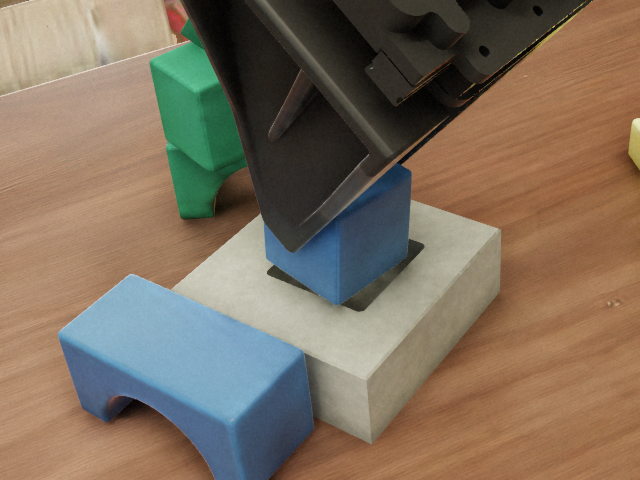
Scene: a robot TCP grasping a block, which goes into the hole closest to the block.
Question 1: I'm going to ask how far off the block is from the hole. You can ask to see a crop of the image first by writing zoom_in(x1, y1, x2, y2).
zoom_in(190, 140, 490, 440)
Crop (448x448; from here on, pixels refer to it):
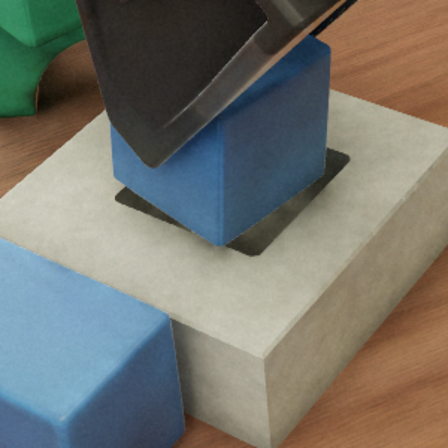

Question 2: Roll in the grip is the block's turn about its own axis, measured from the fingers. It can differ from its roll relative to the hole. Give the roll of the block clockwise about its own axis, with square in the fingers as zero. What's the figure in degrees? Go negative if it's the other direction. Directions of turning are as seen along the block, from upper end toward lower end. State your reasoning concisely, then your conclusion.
Across its lower end, its midline runs from [164, 142] to [275, 212]
Square in the fingers, that would run from [159, 146] to [281, 208]
So it's rolled about 6° clockwise
Final answer: 6

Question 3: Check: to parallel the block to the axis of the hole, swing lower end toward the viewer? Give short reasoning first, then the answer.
If it were straight, the block would be seen about 51° from end-on
It's seen about 49° from end-on
Its upper end leans 51 - 49 = 2° toward the viewer, so its lower end points away from the viewer
Final answer: yes

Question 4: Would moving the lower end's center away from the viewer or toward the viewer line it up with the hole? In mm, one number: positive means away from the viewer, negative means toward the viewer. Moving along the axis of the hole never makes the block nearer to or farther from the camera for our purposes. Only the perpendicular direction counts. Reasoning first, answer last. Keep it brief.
Lower end at [218, 176], hole at [233, 178]
Gap along the axis ≈ 3.0 mm
Pushed straight in, it lands at [220, 189]
Its miss has a component of 9.7 px toward the viewer
Scale that way ≈ 3.38 px/mm
Offset = 9.7 / 3.38 = 2.9 mm
Final answer: 2.9

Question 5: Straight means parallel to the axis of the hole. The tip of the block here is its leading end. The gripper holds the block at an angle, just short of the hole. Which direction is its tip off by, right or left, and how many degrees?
Left, 5 degrees

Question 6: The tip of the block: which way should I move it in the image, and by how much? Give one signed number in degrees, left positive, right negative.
-5°

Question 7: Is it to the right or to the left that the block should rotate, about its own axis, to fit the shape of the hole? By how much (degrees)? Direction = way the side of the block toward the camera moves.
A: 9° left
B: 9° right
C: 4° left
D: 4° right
B

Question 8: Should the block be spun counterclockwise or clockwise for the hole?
Counterclockwise
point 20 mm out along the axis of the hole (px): [225, 91]
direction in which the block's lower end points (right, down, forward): [0.01, 0.77, 0.64]
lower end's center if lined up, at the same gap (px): [232, 165]
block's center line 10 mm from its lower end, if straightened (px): [214, 133]
